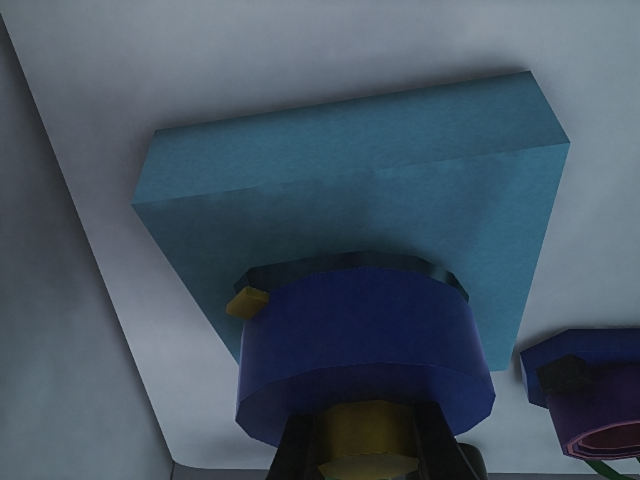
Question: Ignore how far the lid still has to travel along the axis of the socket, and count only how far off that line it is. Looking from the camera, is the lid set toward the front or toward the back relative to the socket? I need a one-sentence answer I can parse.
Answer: It is set toward the front.
